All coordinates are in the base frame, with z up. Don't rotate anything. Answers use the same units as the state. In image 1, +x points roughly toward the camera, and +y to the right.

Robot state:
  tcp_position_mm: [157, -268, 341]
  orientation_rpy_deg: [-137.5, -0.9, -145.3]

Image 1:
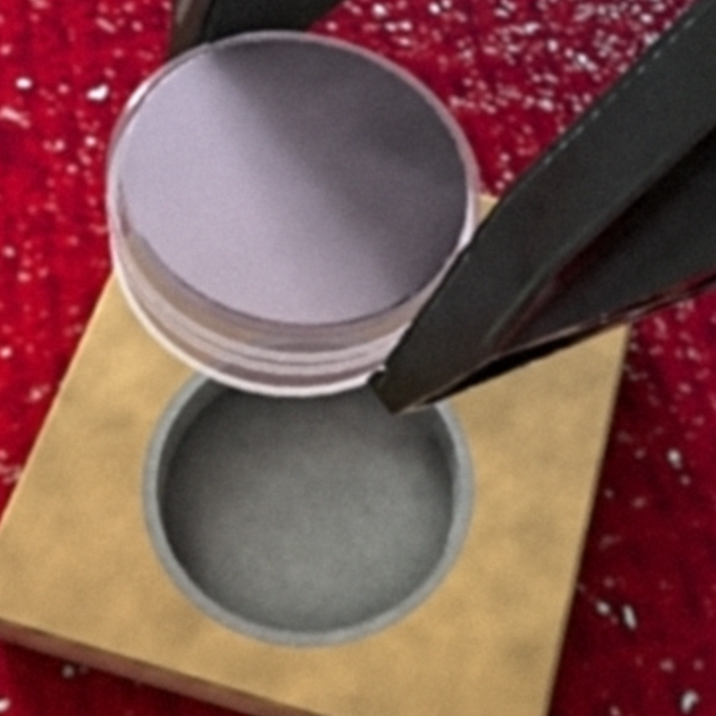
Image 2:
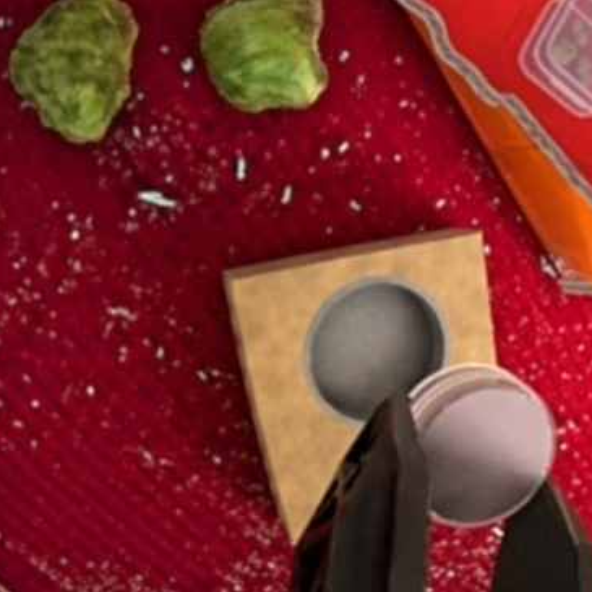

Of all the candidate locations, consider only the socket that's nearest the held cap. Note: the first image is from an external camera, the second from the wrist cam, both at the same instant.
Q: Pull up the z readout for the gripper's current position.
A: 341 mm
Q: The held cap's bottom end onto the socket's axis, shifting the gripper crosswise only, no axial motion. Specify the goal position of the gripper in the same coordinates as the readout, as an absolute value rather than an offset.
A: [173, -264, 341]
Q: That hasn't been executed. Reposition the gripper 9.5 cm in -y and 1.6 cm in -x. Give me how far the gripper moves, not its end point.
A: [-16, -95, 0]
